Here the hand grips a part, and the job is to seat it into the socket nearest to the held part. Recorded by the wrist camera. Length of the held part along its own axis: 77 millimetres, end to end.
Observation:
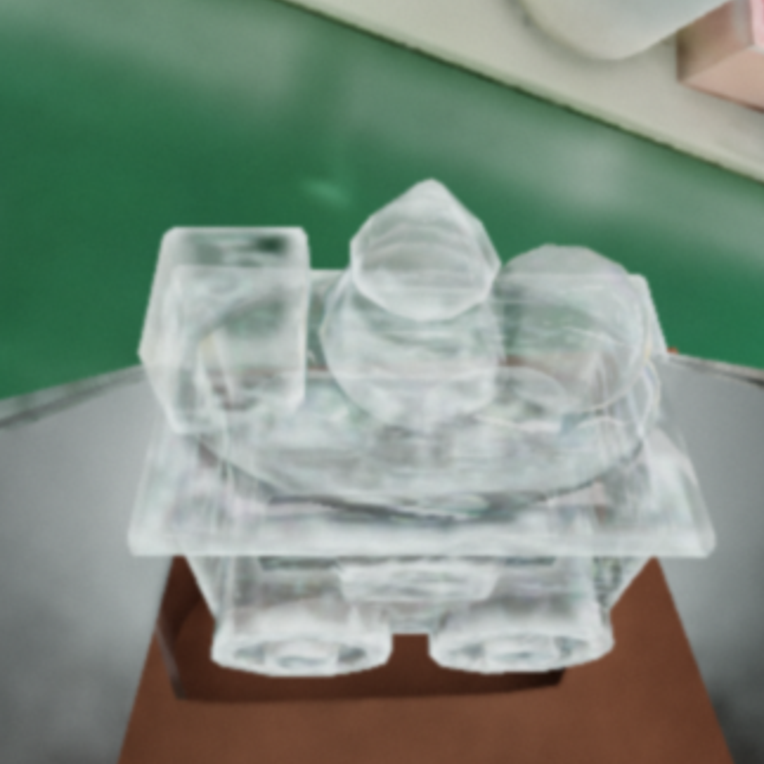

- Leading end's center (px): (406, 544)
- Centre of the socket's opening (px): (369, 562)
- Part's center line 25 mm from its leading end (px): (407, 472)
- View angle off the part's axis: 18°
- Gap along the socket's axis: 3.8 mm
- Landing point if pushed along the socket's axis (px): (408, 558)
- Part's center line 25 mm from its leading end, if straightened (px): (396, 439)

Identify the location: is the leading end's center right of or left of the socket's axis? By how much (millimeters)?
Right, 5.7 mm

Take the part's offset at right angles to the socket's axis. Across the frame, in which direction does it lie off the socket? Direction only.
right

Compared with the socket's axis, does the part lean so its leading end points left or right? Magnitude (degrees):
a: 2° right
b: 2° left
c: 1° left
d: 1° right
b

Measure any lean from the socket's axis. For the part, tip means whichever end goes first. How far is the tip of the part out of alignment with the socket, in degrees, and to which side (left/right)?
2 degrees, left

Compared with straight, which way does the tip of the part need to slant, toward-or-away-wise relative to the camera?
Toward the camera
